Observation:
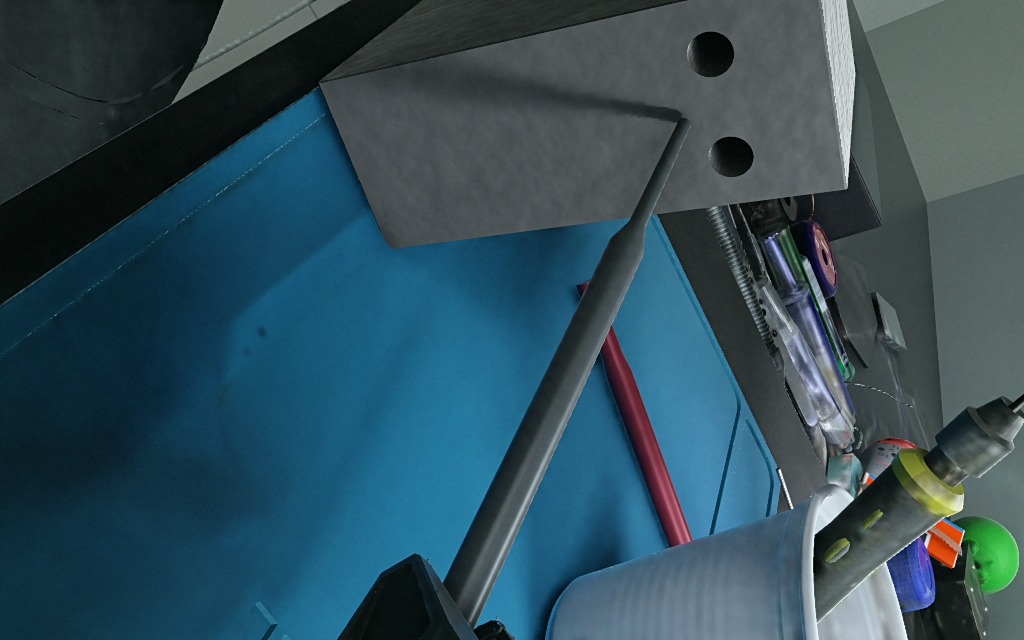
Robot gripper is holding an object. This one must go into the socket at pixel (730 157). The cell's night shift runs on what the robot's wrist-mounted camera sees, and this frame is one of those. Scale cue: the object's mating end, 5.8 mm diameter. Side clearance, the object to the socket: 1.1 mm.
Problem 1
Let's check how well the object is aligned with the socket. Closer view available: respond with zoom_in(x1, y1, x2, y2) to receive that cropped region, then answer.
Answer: zoom_in(590, 30, 800, 240)
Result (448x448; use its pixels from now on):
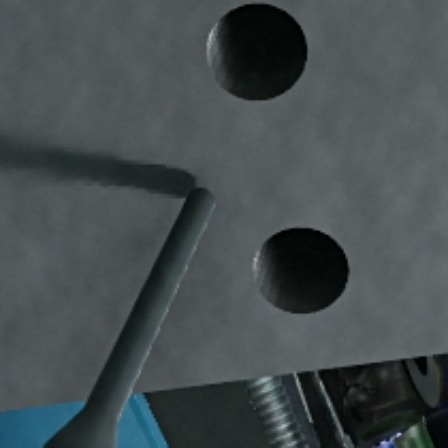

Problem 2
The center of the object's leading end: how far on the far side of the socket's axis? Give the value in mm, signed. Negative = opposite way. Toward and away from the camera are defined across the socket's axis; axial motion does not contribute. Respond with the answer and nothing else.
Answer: -4.3

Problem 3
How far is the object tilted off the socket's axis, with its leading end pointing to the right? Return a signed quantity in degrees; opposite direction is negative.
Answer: 2.7

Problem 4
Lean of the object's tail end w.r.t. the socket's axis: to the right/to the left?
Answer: left

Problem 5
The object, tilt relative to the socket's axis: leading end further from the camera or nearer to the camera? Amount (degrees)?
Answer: nearer, 14.5°

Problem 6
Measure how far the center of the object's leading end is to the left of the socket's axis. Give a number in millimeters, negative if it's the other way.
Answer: 9.8

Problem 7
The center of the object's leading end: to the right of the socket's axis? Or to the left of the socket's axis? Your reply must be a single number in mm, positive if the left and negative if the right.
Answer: 9.8

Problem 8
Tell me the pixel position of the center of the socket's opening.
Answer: (300, 271)

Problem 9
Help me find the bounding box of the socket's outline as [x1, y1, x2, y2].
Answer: [253, 227, 349, 314]

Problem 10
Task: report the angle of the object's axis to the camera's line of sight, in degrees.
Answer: 39.4°

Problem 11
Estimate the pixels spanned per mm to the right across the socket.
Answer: 11.9

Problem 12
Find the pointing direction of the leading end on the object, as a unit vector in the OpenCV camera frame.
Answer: [0.39, -0.72, 0.58]

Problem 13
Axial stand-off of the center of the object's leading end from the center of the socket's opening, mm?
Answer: 1.7 mm

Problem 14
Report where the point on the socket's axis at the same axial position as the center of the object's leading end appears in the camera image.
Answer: (298, 280)

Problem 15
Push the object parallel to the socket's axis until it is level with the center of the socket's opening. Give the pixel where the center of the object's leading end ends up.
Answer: (205, 191)
